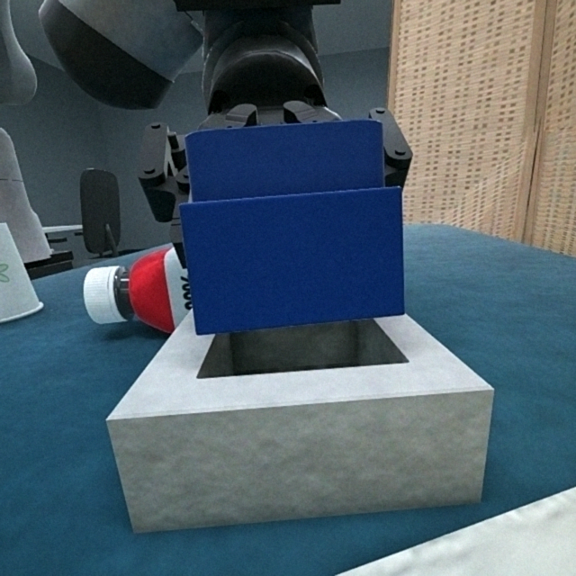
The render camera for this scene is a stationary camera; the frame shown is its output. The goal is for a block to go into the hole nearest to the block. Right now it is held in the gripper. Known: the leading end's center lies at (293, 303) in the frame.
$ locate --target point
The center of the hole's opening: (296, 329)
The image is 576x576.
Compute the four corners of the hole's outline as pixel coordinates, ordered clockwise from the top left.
(226, 308), (357, 299), (411, 362), (195, 379)

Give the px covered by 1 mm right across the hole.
2.5

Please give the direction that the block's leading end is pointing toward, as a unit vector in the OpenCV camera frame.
[0.08, 0.98, 0.17]

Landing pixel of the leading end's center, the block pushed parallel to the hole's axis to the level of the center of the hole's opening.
(295, 326)

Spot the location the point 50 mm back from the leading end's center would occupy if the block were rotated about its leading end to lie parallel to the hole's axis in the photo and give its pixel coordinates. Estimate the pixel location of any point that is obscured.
(285, 169)

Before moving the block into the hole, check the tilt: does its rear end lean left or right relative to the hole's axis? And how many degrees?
left, 1°

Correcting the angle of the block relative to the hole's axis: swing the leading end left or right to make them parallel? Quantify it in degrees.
left, 1°

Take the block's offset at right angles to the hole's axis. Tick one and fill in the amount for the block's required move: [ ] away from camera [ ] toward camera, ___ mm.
Toward camera, 3 mm

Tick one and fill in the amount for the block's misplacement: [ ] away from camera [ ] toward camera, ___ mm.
Away from camera, 3 mm

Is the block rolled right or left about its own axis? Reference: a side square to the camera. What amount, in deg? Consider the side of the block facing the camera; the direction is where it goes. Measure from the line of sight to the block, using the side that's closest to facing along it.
right, 4°

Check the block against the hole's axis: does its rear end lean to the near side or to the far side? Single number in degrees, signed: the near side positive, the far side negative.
-5

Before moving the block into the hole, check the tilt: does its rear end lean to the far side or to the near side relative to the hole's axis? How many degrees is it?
far side, 5°

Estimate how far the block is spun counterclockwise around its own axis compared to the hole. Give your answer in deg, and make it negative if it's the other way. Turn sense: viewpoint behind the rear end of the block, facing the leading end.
2
